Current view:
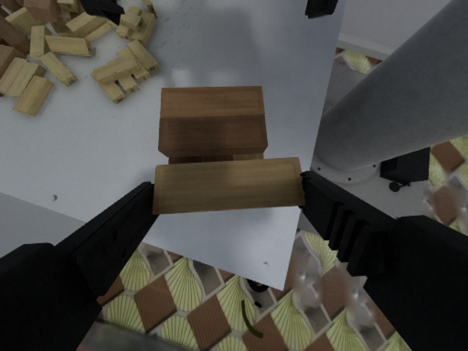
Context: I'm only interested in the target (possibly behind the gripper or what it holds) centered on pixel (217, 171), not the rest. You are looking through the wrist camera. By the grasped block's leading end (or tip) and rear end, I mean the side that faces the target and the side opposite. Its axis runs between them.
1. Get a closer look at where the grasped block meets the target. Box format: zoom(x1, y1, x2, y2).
zoom(150, 110, 350, 310)
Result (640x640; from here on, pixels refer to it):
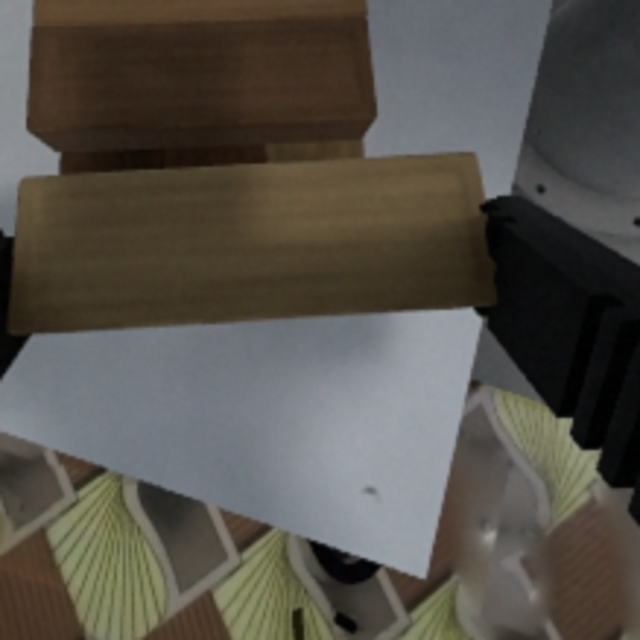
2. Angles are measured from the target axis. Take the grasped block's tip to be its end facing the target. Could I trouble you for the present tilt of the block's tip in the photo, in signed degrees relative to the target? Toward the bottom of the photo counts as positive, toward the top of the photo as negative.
+4°
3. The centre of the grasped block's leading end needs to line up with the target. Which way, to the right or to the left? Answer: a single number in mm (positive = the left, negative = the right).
+8.7
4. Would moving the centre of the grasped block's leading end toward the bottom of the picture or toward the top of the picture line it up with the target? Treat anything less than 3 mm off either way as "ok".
up
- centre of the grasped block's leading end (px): (256, 253)
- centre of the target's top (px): (214, 196)
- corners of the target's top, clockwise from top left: (161, 147), (265, 143), (270, 248), (161, 253)
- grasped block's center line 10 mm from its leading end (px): (254, 241)
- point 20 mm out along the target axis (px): (204, 170)
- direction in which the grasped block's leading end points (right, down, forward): [0.00, 0.26, 0.97]
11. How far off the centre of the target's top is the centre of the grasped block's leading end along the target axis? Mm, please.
Hard to tell from nearly end-on: about 10 to 21 mm. A look from the side would help.
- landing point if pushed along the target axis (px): (255, 262)
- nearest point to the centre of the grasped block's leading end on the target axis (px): (205, 172)
